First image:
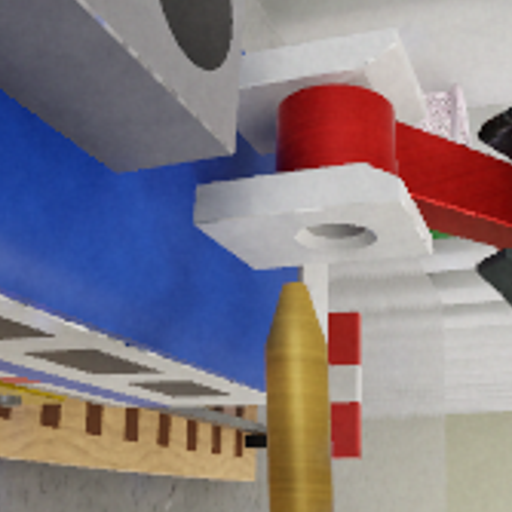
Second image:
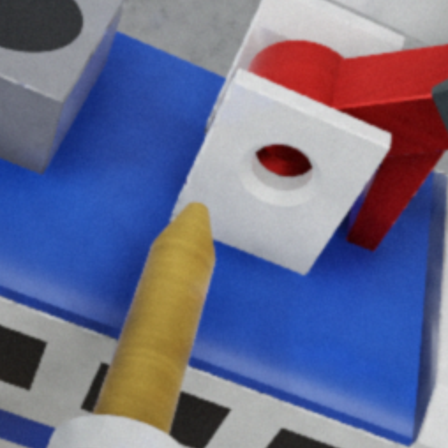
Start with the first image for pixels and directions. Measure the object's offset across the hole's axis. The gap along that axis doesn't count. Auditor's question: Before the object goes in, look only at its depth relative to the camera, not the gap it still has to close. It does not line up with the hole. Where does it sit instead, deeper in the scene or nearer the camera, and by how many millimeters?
Nearer the camera, 7.4 mm

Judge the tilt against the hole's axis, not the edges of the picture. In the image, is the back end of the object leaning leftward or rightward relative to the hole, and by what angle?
Rightward, 4°

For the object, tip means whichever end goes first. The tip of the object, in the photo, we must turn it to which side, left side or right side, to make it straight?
right

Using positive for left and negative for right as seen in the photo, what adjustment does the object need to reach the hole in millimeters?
-5.5 mm

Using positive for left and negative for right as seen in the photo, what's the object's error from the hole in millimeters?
+5.5 mm
